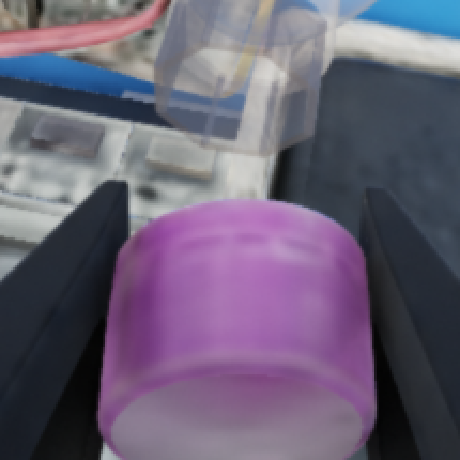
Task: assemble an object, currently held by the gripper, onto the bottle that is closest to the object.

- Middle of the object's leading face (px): (240, 271)
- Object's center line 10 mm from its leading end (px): (239, 361)
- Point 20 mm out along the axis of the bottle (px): (202, 236)
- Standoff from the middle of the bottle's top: 22 mm
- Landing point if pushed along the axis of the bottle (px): (269, 120)
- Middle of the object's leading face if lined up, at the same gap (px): (199, 251)
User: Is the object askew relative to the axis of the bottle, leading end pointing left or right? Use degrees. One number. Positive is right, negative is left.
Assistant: -10
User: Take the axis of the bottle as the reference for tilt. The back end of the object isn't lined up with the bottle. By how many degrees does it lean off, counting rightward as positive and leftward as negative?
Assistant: +10°
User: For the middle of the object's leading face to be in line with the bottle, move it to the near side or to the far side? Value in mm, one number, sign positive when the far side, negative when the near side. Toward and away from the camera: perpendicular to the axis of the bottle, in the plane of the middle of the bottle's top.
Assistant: -2
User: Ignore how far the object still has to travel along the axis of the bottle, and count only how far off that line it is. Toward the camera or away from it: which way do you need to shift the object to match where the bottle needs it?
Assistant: Toward
